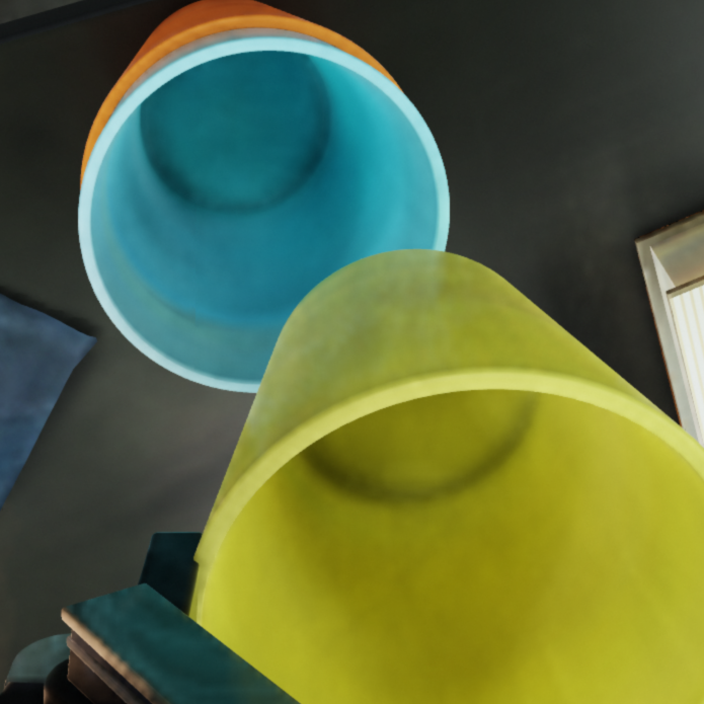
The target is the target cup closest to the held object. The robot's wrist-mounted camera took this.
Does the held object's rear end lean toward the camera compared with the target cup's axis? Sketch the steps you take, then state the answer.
Leading end at (408, 380)
50 mm back along its center line: (440, 508)
If it were straight, that would be at (472, 526)
The difference has a component of 25.8 px toward the camera
At about 4.82 px/mm, that's 25.8 / 4.82 = 5.4 mm
Its rear end leans asin(5.4 / 50) = 6° that way, so its leading end points away from the camera
=> Yes
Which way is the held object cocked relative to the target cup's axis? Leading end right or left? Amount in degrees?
Right, 5°
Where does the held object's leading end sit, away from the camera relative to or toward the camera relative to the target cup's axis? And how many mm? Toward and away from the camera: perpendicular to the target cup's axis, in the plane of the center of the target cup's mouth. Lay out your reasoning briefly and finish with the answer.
Leading end at (408, 380), target cup at (268, 231)
Gap along the axis ≈ 31.0 mm
Pushed straight in, it lands at (379, 313)
Its miss has a component of 116.8 px away from the camera
Scale that way ≈ 4.22 px/mm
Offset = 116.8 / 4.22 = 27.7 mm
=> Away, 27.7 mm
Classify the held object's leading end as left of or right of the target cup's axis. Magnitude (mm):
Right, 16.4 mm
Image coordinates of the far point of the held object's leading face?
(446, 493)
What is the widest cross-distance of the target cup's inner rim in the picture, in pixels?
350 px
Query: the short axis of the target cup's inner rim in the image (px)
327 px
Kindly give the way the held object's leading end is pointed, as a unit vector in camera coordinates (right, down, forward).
[-0.03, -0.47, 0.88]
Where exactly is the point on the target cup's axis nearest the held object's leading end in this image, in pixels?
(285, 292)
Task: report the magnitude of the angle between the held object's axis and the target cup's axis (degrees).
8°
